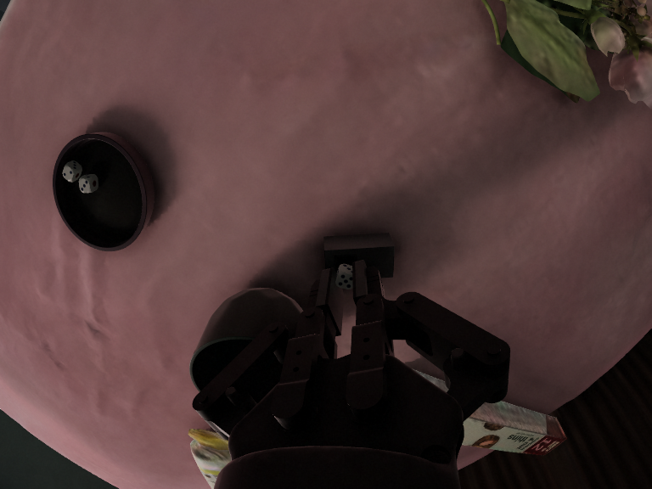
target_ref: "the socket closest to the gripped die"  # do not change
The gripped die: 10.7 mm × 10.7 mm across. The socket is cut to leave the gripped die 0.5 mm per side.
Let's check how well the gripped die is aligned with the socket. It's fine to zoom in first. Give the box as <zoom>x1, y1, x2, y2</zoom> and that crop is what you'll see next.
<zoom>290, 230, 390, 330</zoom>
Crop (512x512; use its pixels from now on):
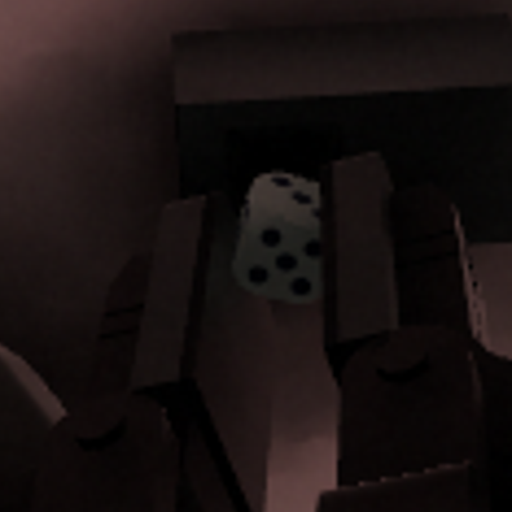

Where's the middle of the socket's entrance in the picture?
[284, 175]

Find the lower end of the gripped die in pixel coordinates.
[289, 214]

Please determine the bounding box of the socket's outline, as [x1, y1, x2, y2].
[233, 130, 333, 220]

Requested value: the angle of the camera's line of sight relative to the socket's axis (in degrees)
30 degrees

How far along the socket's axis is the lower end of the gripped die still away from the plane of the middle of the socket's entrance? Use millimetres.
9 mm

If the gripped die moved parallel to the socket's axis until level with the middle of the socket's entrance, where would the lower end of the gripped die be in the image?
[283, 177]

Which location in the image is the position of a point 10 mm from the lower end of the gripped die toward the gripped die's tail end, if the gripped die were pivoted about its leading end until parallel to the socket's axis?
[296, 260]

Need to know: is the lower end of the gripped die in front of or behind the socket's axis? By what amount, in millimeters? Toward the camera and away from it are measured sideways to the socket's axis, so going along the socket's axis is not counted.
0 mm

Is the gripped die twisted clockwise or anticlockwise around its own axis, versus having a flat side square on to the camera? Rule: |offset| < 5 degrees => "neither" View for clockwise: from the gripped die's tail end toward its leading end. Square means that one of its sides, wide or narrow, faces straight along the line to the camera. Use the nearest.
clockwise

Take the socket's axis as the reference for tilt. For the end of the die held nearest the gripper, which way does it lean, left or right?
left

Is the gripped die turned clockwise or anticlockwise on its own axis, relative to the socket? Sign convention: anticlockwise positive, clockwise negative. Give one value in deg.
-18

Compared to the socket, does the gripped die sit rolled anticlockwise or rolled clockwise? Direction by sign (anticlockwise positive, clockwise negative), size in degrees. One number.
-18

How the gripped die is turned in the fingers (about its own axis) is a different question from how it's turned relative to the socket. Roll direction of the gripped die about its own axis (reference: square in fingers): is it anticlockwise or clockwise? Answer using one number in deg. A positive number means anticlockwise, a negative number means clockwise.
-33
